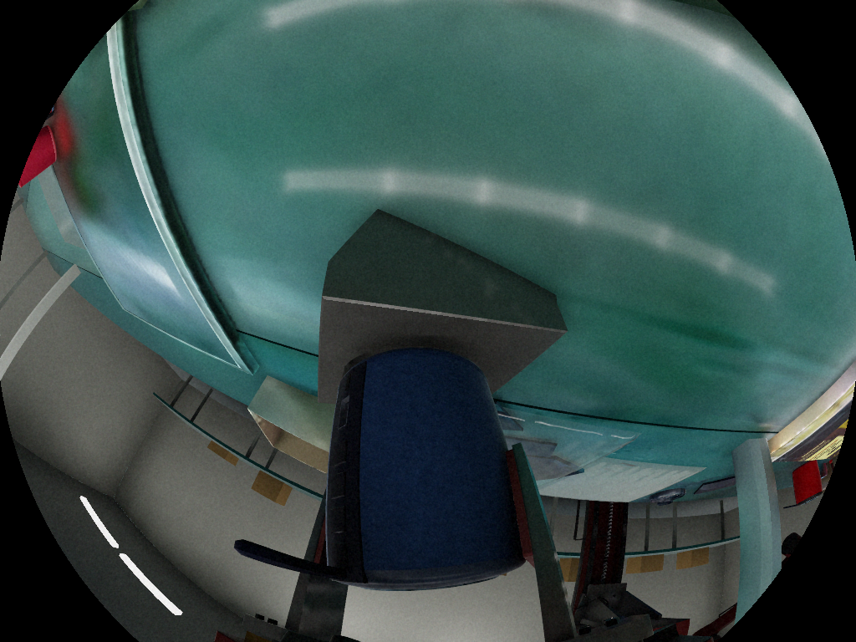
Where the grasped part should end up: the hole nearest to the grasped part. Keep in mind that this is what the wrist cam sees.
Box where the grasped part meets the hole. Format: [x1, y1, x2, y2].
[140, 210, 570, 640]
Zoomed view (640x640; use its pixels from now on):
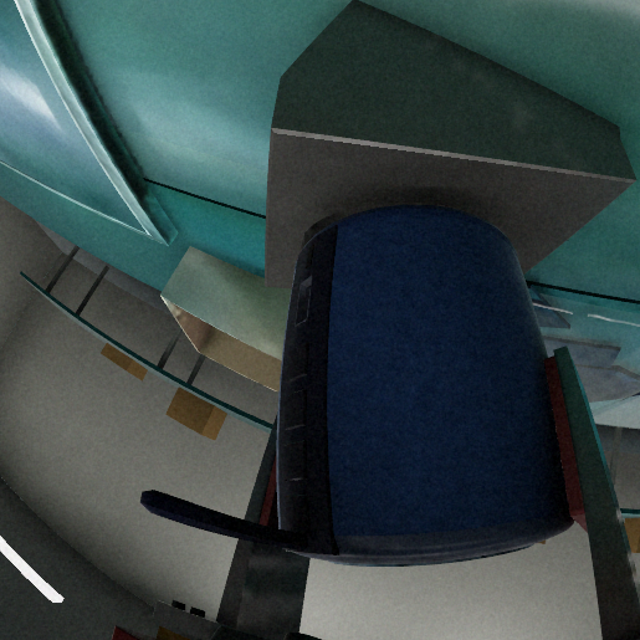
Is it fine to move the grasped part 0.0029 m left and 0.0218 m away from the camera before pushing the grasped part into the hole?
No. Tilt the grasped part's rear end 12 deg away from the camera, pivoting on its leading end. Then make that move, and push it straight in.
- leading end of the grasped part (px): (406, 277)
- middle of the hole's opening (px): (397, 251)
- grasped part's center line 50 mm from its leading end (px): (418, 422)
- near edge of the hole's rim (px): (393, 201)
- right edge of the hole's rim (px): (492, 244)
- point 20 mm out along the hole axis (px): (400, 298)
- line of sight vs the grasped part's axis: 57 deg
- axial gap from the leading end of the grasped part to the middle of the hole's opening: 0.0197 m
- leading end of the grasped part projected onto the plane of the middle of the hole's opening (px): (403, 225)
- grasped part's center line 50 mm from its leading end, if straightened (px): (418, 427)
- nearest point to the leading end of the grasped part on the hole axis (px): (400, 297)
